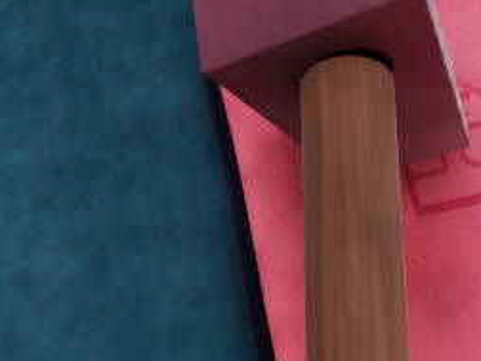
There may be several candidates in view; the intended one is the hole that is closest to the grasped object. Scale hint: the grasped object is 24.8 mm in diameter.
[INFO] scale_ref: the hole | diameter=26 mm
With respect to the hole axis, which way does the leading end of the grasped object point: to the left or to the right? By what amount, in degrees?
7° right

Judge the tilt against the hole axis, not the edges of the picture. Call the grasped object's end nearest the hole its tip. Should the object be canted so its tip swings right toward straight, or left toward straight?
Left

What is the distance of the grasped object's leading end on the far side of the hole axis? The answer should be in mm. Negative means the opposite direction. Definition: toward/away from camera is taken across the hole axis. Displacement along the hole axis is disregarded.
-3.7
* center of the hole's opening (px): [347, 76]
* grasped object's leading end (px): [346, 77]
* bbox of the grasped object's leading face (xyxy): [302, 51, 391, 98]
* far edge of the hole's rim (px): [350, 97]
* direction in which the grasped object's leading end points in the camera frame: [-0.03, -0.98, 0.20]
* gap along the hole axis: 2.3 mm
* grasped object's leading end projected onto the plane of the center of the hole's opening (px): [345, 69]
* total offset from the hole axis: 3.7 mm
